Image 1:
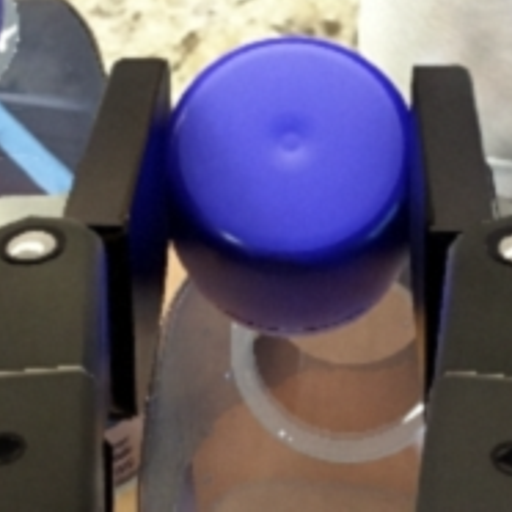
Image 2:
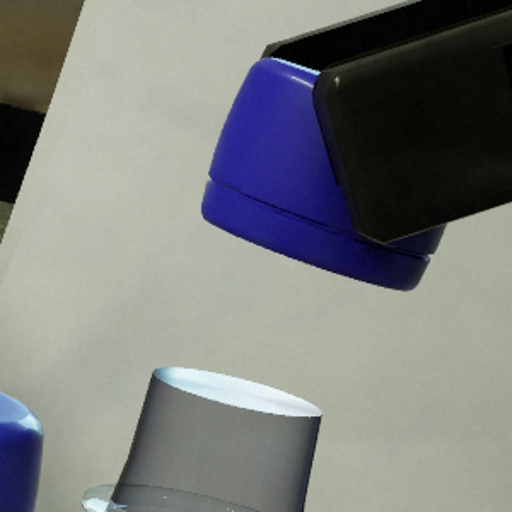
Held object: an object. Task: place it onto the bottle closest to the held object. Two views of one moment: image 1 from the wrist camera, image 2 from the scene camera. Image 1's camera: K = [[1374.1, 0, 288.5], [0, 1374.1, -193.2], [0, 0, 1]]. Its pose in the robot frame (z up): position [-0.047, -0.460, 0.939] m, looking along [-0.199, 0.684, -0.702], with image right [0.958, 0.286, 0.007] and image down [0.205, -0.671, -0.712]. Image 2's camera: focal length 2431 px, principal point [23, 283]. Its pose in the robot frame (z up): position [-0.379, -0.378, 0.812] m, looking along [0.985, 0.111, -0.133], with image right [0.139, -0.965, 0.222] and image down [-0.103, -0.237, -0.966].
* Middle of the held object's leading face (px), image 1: [293, 221]
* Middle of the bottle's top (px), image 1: [350, 281]
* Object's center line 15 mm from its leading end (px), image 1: [291, 168]
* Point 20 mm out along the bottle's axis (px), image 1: [356, 206]
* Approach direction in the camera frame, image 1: [-0.01, 0.71, 0.70]
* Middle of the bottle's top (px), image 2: [237, 391]
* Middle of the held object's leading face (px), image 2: [306, 253]
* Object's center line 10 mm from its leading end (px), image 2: [333, 178]
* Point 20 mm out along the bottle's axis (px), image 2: [273, 243]
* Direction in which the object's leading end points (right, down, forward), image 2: [-0.32, 0.94, 0.14]
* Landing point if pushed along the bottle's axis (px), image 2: [268, 407]
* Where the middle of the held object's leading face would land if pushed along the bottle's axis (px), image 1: [292, 297]
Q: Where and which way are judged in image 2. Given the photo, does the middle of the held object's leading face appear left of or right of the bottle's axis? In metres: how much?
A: Right, 0.0044 m
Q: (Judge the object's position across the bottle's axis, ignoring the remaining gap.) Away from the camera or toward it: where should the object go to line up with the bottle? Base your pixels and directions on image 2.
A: Away from it
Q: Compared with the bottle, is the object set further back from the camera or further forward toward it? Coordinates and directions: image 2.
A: Further forward
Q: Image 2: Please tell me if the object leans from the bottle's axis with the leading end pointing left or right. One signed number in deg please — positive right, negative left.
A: -6
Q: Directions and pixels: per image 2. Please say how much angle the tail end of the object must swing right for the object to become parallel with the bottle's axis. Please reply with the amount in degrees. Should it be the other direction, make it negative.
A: -6
